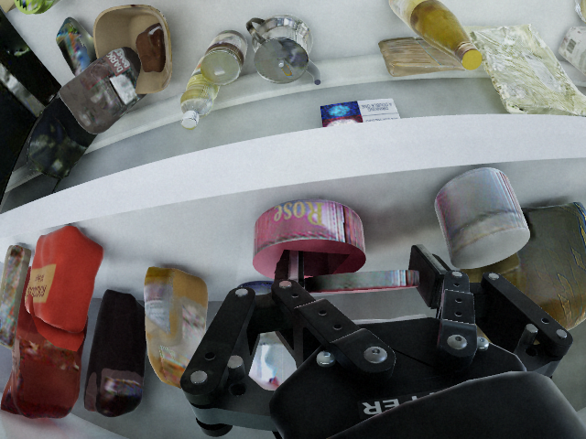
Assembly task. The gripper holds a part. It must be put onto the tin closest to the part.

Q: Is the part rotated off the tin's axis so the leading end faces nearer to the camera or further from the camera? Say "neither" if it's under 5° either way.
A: nearer
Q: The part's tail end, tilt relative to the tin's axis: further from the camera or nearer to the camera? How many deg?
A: further, 15.1°
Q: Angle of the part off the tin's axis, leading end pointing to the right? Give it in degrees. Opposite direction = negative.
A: 2.1
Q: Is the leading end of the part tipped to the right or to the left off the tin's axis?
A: right
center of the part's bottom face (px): x=361, y=276
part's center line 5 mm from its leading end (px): x=361, y=285
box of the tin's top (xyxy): [252, 239, 366, 283]
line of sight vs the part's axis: 85.9°
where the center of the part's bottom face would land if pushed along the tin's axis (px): x=359, y=262
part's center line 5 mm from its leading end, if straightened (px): x=362, y=285
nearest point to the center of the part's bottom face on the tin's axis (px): x=309, y=279
